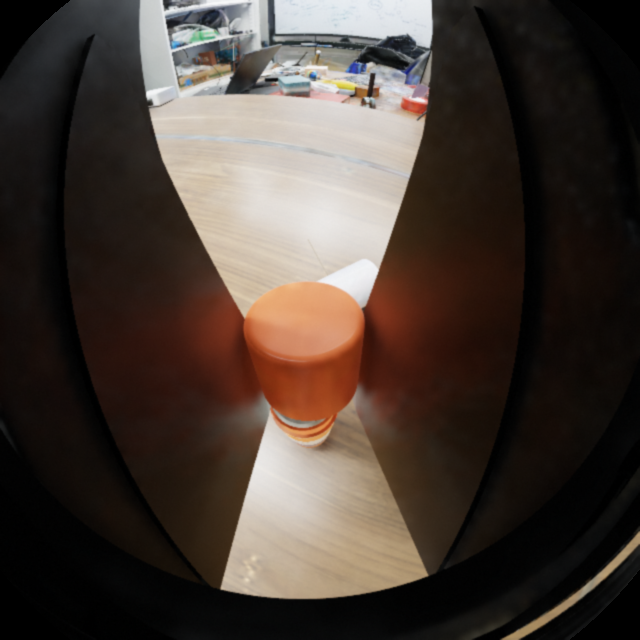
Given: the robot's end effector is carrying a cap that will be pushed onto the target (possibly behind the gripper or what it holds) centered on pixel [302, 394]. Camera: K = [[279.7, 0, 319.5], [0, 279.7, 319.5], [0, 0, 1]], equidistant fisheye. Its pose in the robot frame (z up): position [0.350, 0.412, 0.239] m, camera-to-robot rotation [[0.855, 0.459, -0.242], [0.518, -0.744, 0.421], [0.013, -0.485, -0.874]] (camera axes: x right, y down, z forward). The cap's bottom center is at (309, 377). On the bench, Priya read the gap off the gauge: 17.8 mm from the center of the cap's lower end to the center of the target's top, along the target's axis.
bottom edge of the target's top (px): (301, 427)
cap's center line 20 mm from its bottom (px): (304, 328)
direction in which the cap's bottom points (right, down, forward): [0.03, 0.72, 0.69]
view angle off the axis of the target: 14°
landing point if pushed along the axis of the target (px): (310, 393)
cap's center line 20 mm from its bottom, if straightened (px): (307, 350)
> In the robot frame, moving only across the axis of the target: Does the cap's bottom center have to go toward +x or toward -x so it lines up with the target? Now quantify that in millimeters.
-x, 2.1 mm
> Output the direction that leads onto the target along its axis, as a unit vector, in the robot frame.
[0.00, 0.00, -1.00]
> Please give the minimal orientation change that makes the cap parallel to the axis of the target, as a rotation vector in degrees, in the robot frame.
[13, 11, 0]
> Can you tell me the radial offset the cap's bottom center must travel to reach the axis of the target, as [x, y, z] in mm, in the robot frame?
[-2.1, -1.8, 0.0]
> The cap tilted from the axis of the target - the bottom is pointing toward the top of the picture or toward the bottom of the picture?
down
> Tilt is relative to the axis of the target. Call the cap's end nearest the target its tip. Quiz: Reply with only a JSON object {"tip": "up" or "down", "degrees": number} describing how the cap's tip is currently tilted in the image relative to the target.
{"tip": "down", "degrees": 17}
